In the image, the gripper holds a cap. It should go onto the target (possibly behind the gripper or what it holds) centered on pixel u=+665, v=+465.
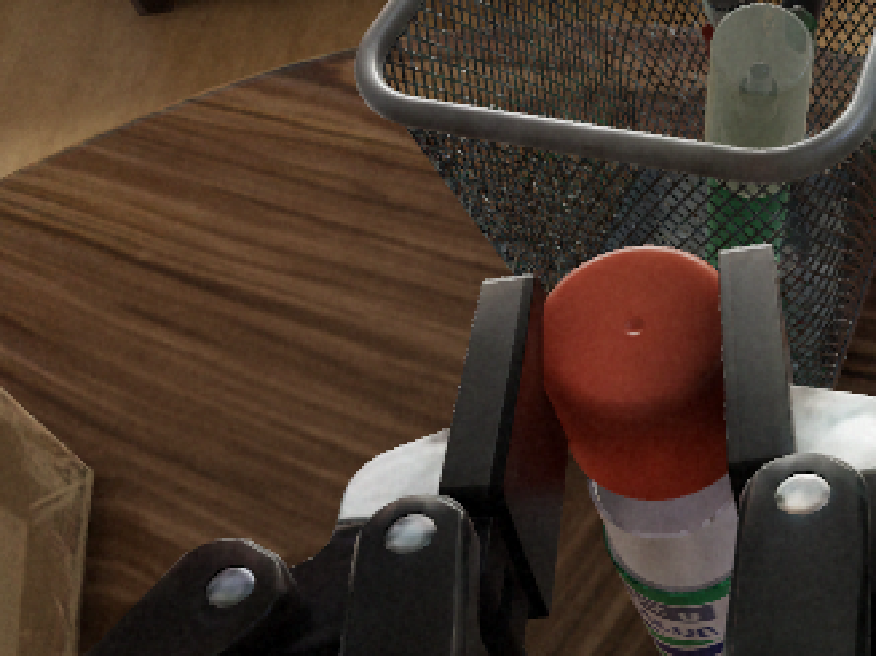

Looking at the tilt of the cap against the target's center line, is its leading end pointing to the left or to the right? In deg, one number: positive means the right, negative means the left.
0

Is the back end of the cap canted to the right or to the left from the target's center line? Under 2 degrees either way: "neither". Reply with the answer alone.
neither

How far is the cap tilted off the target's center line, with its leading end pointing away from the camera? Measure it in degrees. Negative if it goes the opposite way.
-1
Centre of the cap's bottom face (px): [661, 413]
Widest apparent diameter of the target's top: 162 px
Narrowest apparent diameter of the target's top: 140 px
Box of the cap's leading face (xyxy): [565, 332, 759, 501]
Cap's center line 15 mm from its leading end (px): [642, 355]
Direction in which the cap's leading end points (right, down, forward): [0.21, 0.68, 0.70]
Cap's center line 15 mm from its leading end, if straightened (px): [642, 356]
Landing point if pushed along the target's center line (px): [678, 463]
